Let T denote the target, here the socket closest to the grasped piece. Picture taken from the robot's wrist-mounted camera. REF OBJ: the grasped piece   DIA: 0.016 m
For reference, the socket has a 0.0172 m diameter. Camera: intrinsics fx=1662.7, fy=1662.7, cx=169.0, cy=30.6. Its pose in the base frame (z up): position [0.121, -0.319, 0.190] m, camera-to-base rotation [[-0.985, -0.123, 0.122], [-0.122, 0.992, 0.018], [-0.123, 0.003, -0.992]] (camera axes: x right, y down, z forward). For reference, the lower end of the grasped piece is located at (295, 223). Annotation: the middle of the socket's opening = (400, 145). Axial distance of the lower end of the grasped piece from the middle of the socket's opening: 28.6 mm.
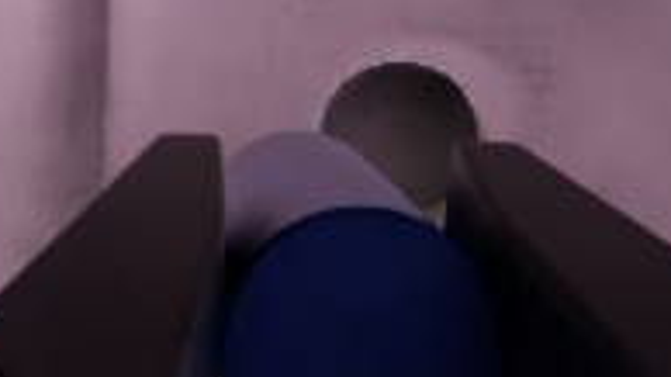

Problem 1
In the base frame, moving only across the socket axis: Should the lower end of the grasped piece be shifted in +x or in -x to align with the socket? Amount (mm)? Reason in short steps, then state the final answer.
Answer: Move right ≈ 9.3 mm, along [-0.99, -0.12, 0.00]
Move down in the image ≈ -4.7 mm, along [-0.12, 0.99, 0.00]
x: 9.3 × -0.99 + -4.7 × -0.12 = -8.6 mm
Answer: 8.6 mm -x
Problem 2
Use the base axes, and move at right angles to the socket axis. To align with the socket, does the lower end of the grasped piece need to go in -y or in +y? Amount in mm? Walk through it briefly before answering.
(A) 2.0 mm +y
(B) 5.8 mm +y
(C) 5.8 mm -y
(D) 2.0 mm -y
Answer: Move right ≈ 9.3 mm, along [-0.99, -0.12, 0.00]
Move down in the image ≈ -4.7 mm, along [-0.12, 0.99, 0.00]
y: 9.3 × -0.12 + -4.7 × 0.99 = -5.8 mm
Answer: C
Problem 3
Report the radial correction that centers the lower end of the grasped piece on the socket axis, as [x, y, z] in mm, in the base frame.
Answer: [-8.7, -5.8, 0.0]
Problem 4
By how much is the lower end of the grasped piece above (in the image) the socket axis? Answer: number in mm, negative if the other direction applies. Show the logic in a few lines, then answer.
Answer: Leading end at (295, 223), socket at (400, 145)
Gap along the axis ≈ 28.6 mm
Pushed straight in, it lands at (308, 190)
Its miss has a component of 45.9 px down in the image
Scale that way ≈ 9.79 px/mm
Offset = 45.9 / 9.79 = 4.7 mm
Answer: -4.7
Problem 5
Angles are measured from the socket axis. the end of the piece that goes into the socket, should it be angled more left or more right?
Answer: right
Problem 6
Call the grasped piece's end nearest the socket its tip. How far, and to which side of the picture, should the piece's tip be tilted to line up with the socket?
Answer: 7° to the right
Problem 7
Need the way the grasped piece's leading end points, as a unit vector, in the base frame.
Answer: [0.12, -0.01, -0.99]
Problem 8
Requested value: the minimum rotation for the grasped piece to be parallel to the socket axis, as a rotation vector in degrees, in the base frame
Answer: [0, 7, 0]
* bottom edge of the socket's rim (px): (400, 230)
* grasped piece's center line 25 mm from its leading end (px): (320, 273)
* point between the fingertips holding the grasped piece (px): (309, 210)
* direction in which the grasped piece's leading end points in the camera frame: [0.00, -0.03, 1.00]
